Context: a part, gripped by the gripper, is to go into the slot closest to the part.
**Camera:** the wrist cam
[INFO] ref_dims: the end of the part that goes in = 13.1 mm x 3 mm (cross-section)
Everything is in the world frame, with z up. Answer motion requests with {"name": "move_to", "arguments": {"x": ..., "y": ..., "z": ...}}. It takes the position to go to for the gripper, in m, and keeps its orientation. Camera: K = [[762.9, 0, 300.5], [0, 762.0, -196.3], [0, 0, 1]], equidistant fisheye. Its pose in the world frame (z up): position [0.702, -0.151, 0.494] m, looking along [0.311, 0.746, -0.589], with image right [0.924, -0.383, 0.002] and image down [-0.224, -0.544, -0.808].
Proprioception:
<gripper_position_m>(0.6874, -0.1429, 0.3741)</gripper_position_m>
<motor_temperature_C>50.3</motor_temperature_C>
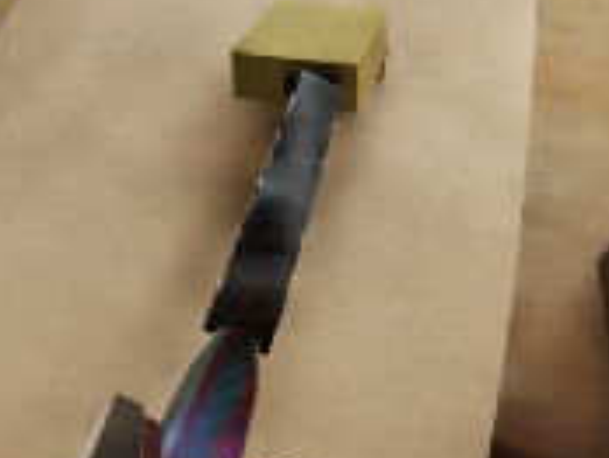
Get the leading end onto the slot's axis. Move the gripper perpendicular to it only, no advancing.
{"name": "move_to", "arguments": {"x": 0.6844, "y": -0.1423, "z": 0.3712}}
